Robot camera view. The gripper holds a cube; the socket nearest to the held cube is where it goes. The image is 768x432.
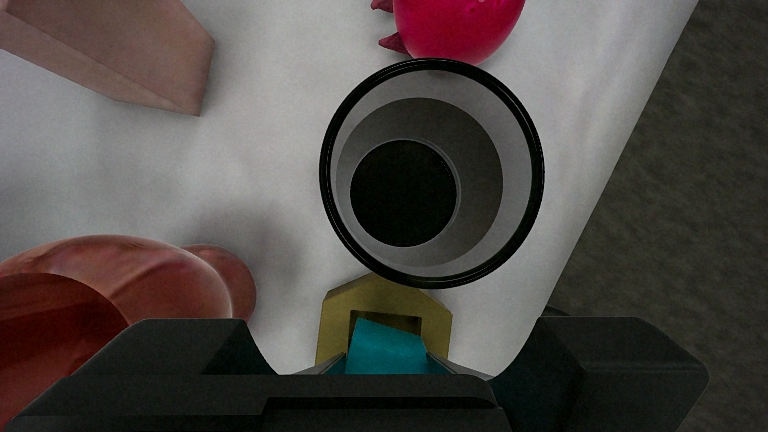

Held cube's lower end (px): (382, 356)
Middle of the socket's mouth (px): (384, 346)
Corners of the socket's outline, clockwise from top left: (350, 309), (424, 317), (416, 382), (342, 376)
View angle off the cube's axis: 23.8°
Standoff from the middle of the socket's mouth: 0.34 cm
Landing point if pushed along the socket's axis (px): (381, 353)
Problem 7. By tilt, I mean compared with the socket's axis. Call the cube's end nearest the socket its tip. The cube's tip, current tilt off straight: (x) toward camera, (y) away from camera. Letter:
y
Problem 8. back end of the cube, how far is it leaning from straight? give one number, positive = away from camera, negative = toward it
-4.3°
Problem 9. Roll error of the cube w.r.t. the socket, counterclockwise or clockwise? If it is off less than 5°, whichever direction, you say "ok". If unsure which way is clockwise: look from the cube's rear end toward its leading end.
Clockwise
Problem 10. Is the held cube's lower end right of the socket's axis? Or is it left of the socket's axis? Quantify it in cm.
Left, 0.21 cm
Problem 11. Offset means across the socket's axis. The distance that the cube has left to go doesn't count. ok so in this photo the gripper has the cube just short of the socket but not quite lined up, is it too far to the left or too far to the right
too far to the left
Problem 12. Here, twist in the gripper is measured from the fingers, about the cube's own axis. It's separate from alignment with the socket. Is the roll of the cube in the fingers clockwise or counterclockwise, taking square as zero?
Clockwise
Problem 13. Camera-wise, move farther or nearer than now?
Nearer
